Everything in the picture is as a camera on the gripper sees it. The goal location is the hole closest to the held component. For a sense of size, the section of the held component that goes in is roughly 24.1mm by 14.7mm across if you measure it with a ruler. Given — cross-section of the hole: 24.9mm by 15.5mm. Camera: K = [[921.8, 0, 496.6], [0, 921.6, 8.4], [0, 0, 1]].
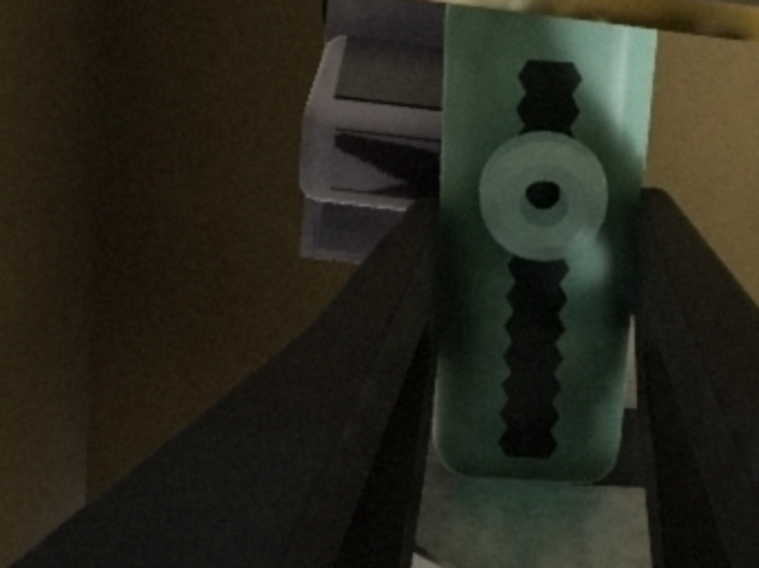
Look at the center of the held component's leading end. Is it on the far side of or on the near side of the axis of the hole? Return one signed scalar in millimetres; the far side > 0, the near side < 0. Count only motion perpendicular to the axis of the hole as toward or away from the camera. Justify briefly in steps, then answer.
Leading end at (524, 458), hole at (608, 444)
Gap along the axis ≈ 0.6 mm
Pushed straight in, it lands at (523, 461)
Its miss has a component of 27.0 px to the near side
Scale that way ≈ 5.23 px/mm
Offset = 27.0 / 5.23 = 5.2 mm
Answer: -5.2

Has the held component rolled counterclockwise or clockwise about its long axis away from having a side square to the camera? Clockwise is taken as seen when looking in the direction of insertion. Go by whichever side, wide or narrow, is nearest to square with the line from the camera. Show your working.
Across its leading end, its midline runs from (444, 453) to (603, 462)
Square to the camera, that would run from (445, 451) to (603, 465)
So it's rolled about 3° counterclockwise
Answer: Counterclockwise

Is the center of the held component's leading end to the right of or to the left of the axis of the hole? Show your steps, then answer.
Leading end at (524, 458), hole at (608, 444)
Gap along the axis ≈ 0.6 mm
Pushed straight in, it lands at (523, 461)
Its miss has a component of 82.9 px left
Scale that way ≈ 7.47 px/mm
Offset = 82.9 / 7.47 = 11.1 mm
Answer: Left

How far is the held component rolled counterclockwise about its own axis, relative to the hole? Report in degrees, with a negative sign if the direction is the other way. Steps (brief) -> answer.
Across its leading end, its midline runs from (444, 453) to (603, 462)
Matched to the hole, that would run from (444, 454) to (603, 462)
So it's rolled about 0°
Answer: 0

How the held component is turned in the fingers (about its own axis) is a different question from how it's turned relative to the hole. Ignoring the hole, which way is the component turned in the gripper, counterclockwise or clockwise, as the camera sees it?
It's turned counterclockwise in the gripper.

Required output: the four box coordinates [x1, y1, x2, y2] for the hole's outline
[517, 405, 703, 488]

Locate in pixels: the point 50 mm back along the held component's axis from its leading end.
(546, 94)

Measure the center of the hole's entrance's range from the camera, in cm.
14.0 cm

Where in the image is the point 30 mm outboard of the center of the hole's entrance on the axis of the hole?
(623, 245)

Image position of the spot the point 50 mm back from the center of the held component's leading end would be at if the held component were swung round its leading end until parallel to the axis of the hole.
(542, 101)
